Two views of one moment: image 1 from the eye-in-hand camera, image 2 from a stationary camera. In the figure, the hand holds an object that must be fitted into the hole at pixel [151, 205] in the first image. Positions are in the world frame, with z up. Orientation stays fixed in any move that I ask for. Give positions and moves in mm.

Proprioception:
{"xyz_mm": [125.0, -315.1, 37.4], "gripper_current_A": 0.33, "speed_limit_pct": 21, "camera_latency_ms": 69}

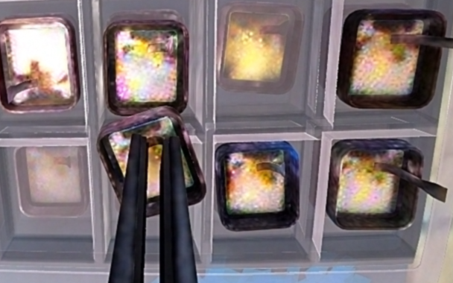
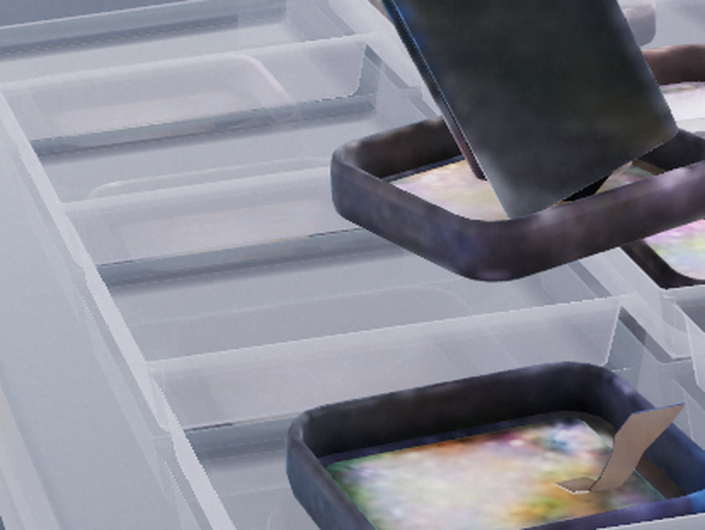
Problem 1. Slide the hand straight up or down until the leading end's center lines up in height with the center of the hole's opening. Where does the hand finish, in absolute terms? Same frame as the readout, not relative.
[125.0, -315.1, 35.0]
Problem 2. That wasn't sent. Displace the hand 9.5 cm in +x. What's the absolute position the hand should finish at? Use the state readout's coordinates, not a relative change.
[220.0, -315.1, 37.4]
